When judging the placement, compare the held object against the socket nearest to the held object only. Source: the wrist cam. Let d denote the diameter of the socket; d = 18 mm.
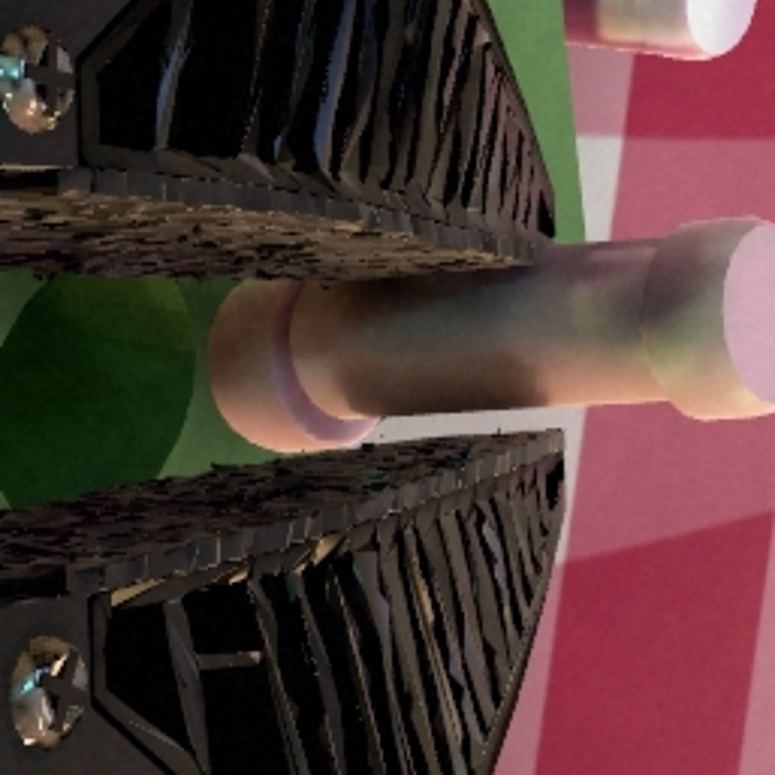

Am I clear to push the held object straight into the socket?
No. Tilt the held object's tail end 12 degrees toward the bottom of the picture and 6 degrees away from the viewer, pivoting on its leading end. Shift the held object 3.9 mm toward the bottom of the picture and 10.6 mm toward the viewer. Then push it straight in.

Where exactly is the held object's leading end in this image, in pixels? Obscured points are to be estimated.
[268, 359]

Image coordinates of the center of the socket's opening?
[95, 390]

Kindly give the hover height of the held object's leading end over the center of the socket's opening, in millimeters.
3.8

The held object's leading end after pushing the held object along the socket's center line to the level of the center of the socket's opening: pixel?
[221, 351]

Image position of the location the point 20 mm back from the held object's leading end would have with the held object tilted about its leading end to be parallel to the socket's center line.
[527, 404]
